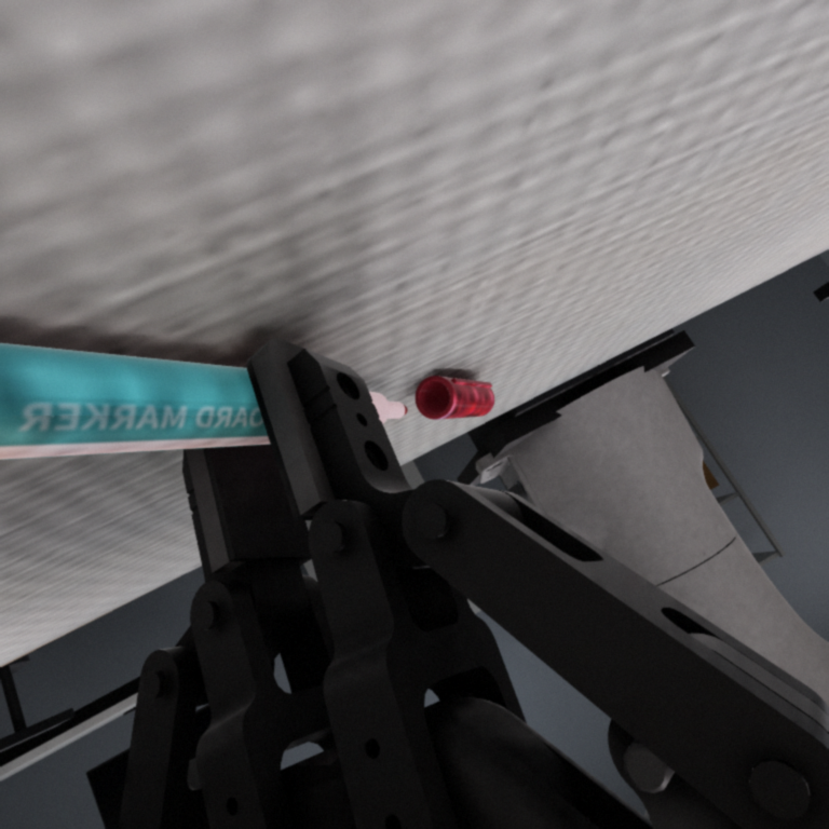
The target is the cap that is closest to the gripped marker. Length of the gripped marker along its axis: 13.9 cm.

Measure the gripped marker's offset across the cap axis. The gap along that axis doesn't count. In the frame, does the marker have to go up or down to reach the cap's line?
It has to go up in the frame.
